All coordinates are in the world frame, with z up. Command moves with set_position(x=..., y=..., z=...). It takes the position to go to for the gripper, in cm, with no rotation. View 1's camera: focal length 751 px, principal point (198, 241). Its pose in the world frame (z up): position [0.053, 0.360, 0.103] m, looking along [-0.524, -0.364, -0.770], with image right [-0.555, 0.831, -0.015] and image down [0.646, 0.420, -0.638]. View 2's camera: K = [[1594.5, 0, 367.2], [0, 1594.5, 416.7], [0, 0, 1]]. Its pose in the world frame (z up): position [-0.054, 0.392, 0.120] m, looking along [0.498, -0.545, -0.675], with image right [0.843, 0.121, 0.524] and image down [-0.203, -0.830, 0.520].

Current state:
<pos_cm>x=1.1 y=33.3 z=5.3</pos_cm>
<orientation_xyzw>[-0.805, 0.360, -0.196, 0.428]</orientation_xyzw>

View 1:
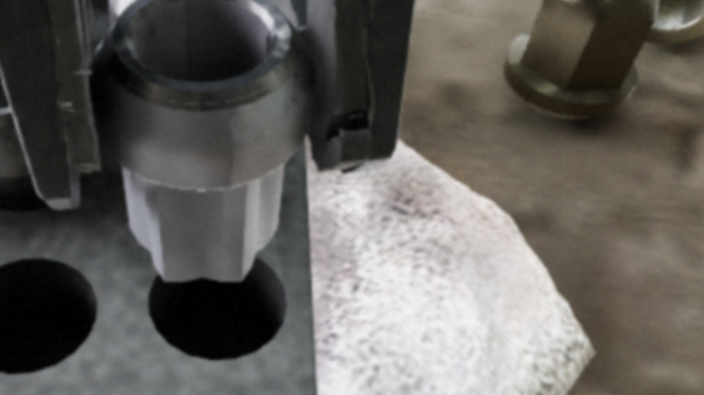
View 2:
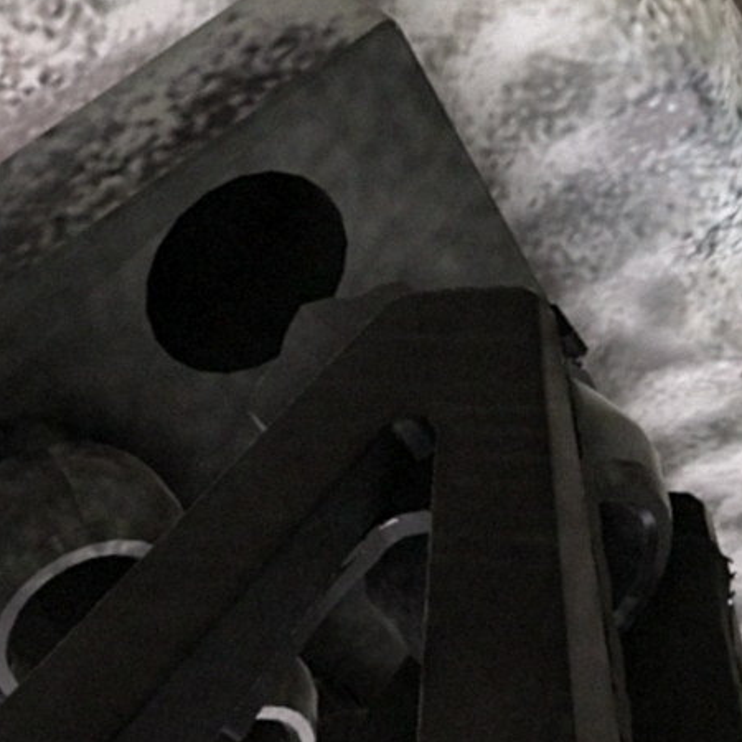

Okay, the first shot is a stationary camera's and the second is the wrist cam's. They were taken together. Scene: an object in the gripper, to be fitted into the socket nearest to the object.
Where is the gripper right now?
x=1.1 y=33.3 z=5.3
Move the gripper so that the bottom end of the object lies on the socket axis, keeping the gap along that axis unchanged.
set_position(x=1.0, y=33.5, z=5.3)
